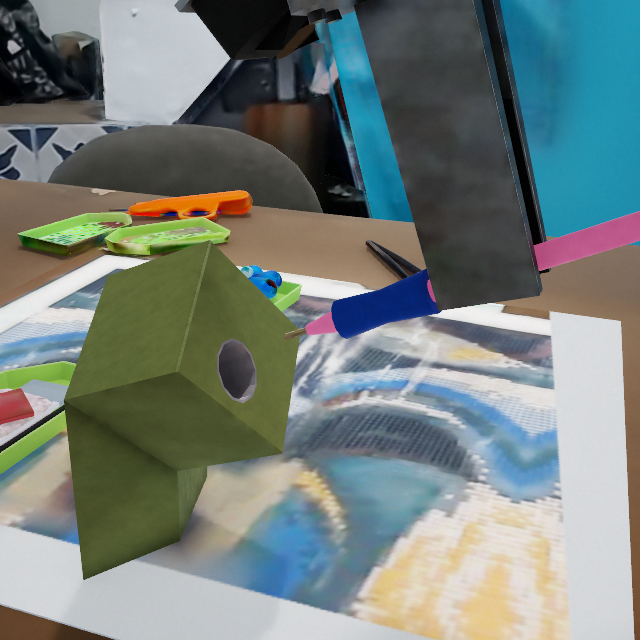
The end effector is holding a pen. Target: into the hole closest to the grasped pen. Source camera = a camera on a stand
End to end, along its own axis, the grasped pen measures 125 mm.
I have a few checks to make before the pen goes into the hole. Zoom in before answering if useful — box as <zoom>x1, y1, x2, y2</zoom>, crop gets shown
<zoom>190, 180, 460, 450</zoom>
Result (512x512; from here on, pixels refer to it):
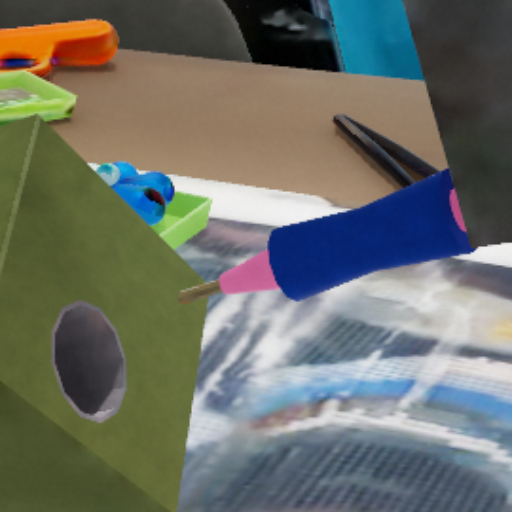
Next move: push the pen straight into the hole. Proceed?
Not yet. Swing the pen's rear end 3 degrees toward the bottom of the picture, pivoting on its leading end. Move the pen 6 mm toward the bottom of the picture and 8 mm toward the viewer. Then guide it straight in.
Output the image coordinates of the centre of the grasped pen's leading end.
(181, 298)
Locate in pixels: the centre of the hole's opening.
(90, 361)
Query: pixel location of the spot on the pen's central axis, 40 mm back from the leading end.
(420, 223)
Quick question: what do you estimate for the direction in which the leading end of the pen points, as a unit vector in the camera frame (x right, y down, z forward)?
[-0.83, 0.27, 0.49]
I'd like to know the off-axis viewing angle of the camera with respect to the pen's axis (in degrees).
58 degrees
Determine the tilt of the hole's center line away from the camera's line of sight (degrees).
55 degrees
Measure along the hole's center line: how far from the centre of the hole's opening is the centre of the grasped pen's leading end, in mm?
13 mm
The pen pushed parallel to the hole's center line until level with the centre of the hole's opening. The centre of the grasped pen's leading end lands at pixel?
(108, 316)
